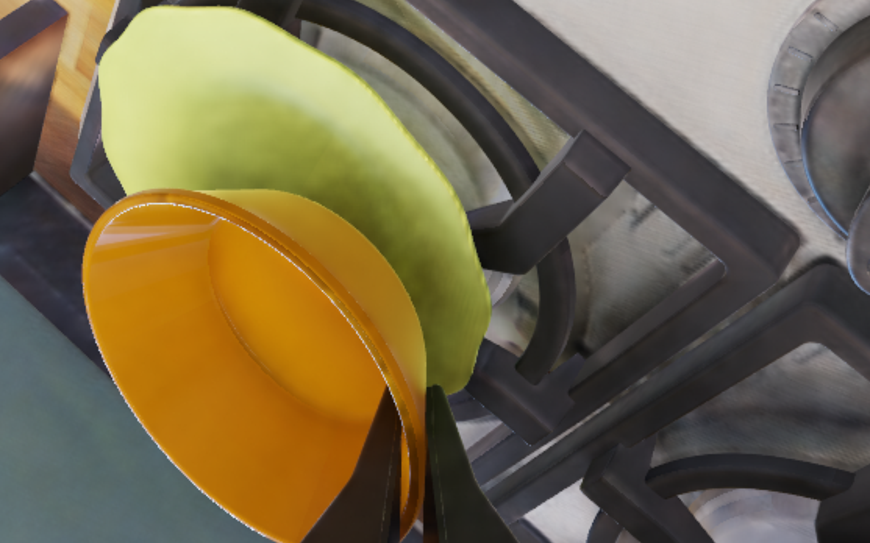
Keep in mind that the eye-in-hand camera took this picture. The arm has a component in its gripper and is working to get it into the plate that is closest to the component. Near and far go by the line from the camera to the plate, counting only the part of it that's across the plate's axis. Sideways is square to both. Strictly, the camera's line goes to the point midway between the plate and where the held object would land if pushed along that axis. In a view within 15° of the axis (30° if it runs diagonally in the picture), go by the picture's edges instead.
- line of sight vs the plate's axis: 55.8°
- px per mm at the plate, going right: 4.8
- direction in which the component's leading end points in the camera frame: [0.59, -0.45, 0.67]
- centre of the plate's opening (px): [270, 223]
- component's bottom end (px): [315, 304]
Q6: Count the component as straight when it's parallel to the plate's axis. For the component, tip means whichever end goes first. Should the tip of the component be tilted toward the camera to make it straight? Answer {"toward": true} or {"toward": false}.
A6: {"toward": true}
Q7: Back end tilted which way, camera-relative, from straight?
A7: Toward the camera.
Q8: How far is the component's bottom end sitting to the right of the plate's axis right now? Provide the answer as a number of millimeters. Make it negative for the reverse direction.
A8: 18.2
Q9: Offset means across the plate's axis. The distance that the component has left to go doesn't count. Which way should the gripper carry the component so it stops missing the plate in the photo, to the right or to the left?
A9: It should carry it to the left.
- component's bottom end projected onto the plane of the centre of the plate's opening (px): [333, 285]
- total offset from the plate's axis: 18.2 mm
